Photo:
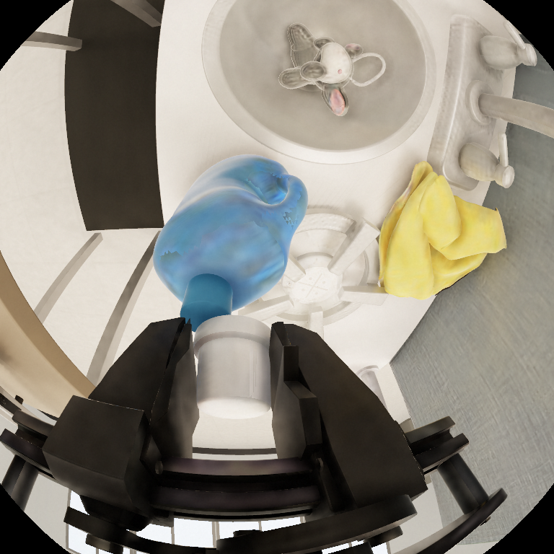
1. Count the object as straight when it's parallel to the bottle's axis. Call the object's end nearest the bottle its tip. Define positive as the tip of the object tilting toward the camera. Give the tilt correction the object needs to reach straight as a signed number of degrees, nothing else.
-2

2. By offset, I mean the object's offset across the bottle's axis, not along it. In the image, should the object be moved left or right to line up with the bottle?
Left

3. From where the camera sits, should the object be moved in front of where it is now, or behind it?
in front

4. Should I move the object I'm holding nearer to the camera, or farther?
I should move it nearer.

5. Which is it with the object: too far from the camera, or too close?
Too far from the camera, 7 mm.
